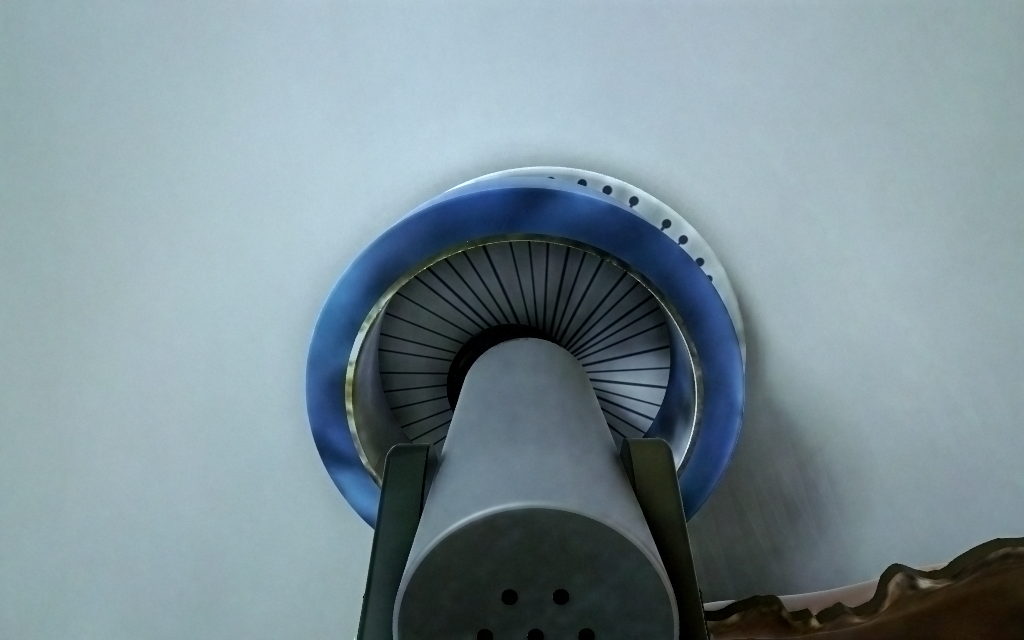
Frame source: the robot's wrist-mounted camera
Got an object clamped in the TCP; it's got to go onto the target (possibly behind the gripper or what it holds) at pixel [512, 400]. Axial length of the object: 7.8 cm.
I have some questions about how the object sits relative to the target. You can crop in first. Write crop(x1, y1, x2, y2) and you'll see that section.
crop(330, 120, 850, 640)
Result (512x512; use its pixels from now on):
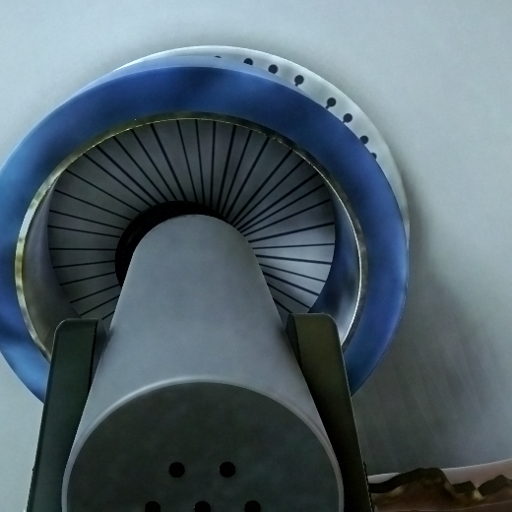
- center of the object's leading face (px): [193, 278]
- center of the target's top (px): [179, 275]
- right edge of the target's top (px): [240, 277]
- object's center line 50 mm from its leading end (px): [197, 381]
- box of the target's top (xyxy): [119, 220, 238, 328]
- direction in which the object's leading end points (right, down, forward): [0.01, -0.19, 0.98]
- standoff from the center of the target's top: 3.2 mm
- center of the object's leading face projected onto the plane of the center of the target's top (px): [193, 272]
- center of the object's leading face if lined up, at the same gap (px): [179, 281]

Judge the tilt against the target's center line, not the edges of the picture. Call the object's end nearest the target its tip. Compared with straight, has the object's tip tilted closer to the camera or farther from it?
Farther from the camera.

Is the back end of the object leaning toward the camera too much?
Yes

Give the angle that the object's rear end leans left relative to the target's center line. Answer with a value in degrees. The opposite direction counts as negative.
-0.3

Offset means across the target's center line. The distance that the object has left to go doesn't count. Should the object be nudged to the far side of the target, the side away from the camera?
Yes

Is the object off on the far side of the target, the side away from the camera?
No
